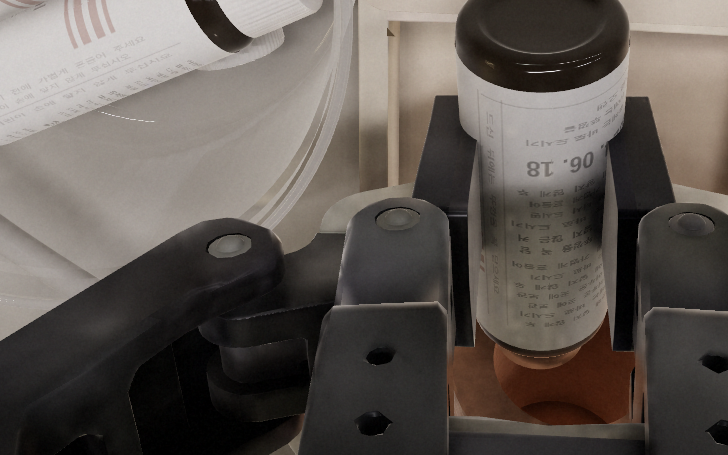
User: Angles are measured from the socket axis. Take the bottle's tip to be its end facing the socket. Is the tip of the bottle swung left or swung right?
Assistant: It's swung right.
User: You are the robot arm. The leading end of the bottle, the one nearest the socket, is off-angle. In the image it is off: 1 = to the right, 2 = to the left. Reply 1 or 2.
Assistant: 1
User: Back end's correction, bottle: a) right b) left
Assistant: a
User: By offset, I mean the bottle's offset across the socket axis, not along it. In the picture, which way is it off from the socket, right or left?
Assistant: left
